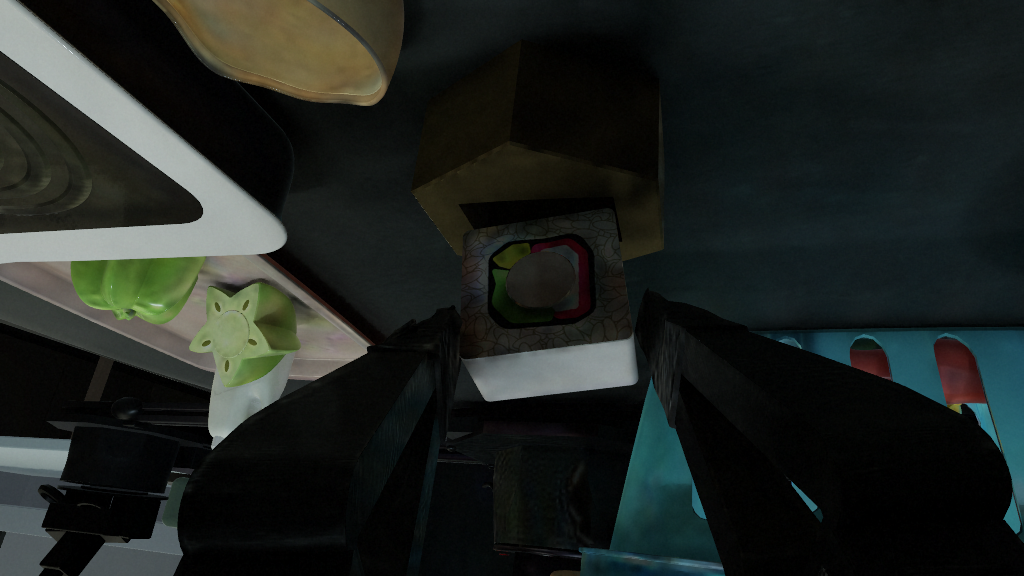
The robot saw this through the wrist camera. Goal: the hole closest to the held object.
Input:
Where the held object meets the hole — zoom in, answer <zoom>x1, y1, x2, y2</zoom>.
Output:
<zoom>470, 130, 740, 400</zoom>
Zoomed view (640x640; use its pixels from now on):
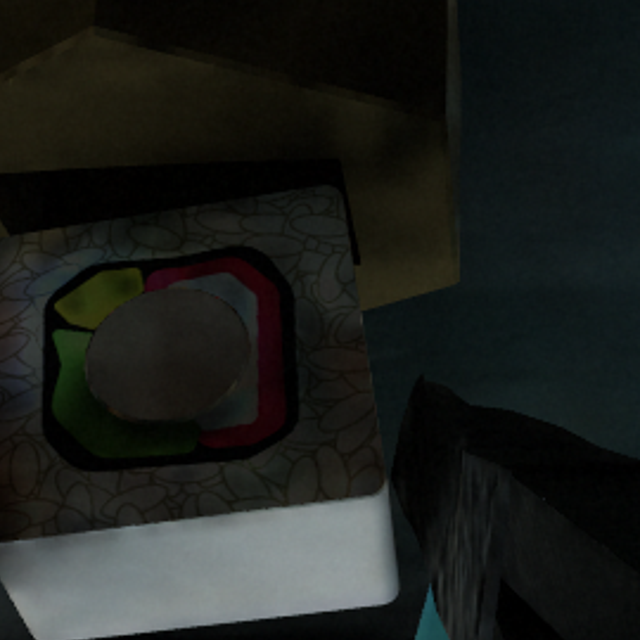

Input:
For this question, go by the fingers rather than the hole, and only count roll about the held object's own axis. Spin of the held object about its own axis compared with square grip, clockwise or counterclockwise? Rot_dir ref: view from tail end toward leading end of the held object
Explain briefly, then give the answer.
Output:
Across its leading end, its midline runs from [9, 301] to [348, 248]
Square in the fingers, that would run from [4, 280] to [347, 270]
So it's rolled about 11° counterclockwise
=> counterclockwise

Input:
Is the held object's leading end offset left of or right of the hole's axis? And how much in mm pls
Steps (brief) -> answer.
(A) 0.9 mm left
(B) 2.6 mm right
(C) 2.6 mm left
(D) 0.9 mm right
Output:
Leading end at [175, 275], hole at [172, 221]
Gap along the axis ≈ 6.4 mm
Pushed straight in, it lands at [180, 222]
Its miss has a component of 8.3 px right
Scale that way ≈ 9.19 px/mm
Offset = 8.3 / 9.19 = 0.9 mm
=> D

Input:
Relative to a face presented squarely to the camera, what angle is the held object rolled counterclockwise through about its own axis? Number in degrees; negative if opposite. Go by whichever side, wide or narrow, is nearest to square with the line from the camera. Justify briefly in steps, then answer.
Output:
Across its leading end, its midline runs from [9, 301] to [348, 248]
Square to the camera, that would run from [5, 287] to [348, 263]
So it's rolled about 7° counterclockwise
=> 7

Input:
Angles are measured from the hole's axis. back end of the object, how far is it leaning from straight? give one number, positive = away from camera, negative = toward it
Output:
-13°

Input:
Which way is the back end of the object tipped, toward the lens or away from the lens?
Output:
Toward the lens

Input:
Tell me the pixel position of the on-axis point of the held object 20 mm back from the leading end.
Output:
[186, 430]

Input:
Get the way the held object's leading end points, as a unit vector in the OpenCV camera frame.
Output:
[-0.02, -0.81, 0.59]
